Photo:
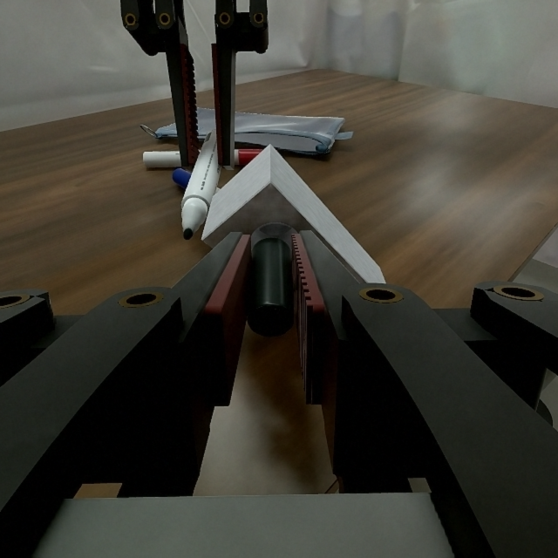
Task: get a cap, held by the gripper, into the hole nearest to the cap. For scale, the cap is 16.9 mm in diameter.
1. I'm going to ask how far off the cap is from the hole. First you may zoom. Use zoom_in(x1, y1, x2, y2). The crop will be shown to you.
zoom_in(160, 190, 340, 370)
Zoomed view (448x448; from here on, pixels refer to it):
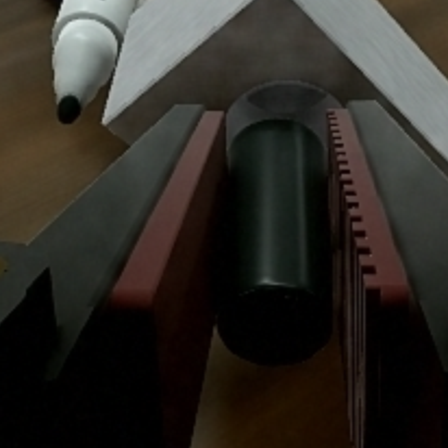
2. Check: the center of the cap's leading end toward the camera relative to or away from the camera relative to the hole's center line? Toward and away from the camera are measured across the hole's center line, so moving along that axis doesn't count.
Away
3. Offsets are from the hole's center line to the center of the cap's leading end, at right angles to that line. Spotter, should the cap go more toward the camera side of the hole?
Yes
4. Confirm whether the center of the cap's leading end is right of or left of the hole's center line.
Left
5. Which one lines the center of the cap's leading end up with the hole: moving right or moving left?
Right
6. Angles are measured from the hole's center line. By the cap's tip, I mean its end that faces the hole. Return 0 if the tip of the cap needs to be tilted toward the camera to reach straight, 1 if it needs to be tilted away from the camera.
0
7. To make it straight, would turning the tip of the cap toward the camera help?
Yes
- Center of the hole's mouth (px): (286, 135)
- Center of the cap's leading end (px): (277, 161)
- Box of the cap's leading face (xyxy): [225, 117, 328, 202]
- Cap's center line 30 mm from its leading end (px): (275, 288)
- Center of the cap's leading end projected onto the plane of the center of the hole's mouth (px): (276, 147)
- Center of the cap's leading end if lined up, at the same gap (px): (286, 149)
